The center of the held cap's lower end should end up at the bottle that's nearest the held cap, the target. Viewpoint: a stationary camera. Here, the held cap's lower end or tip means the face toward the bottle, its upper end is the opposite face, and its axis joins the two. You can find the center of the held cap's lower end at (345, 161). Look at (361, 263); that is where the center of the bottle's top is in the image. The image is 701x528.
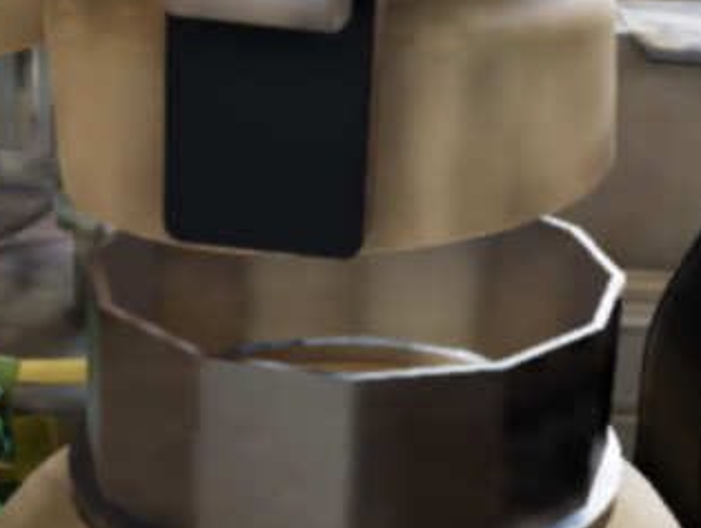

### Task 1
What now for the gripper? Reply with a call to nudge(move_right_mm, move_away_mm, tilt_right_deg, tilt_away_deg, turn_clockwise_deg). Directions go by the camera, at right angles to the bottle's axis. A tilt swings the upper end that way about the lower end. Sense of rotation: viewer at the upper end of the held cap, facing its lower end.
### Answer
nudge(2.5, -21.5, 5, -1, 0)
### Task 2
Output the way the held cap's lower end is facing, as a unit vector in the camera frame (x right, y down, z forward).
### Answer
[-0.01, 0.95, 0.32]
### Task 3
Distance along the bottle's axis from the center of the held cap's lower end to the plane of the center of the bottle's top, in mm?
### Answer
5.6 mm
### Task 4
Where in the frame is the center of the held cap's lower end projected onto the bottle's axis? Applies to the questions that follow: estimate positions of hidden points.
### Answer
(363, 220)
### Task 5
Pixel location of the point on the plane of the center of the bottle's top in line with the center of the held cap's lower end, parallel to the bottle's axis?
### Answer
(343, 202)
